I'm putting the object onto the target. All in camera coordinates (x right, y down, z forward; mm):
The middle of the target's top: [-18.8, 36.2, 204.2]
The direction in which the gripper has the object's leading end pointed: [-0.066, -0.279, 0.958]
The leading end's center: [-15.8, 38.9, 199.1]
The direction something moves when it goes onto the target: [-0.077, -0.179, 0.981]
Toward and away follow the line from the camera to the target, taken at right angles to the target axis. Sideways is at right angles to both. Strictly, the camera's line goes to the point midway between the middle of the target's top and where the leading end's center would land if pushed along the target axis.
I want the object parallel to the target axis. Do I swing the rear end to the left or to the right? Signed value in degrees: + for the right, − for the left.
0
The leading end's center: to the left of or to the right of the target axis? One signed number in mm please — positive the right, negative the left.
2.6
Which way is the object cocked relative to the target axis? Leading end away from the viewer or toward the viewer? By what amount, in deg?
Toward, 6 deg
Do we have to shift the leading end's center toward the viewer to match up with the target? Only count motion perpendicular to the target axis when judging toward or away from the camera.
Yes
